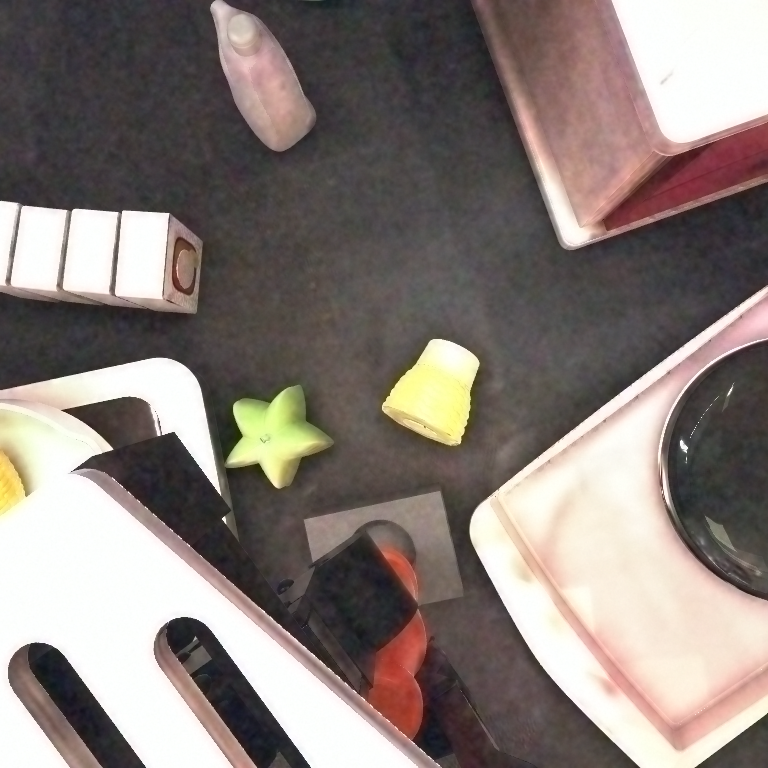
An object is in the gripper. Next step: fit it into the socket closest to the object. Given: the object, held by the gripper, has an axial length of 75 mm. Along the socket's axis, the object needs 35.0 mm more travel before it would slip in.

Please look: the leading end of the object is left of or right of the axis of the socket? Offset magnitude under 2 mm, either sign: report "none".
none

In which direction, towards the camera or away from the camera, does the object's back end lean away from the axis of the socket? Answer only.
away

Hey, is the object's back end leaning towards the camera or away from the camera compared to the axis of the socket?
away

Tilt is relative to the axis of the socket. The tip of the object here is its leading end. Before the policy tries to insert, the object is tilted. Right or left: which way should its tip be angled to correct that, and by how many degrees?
Right, 4 degrees

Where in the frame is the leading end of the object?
(377, 584)

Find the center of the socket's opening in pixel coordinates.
(381, 555)

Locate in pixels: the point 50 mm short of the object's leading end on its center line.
(377, 657)

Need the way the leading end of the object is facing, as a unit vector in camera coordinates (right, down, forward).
[-0.01, -0.04, 1.00]

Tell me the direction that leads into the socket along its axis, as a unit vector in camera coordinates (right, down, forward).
[0.05, 0.03, 1.00]

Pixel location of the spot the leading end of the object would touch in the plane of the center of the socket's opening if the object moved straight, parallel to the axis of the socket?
(382, 556)
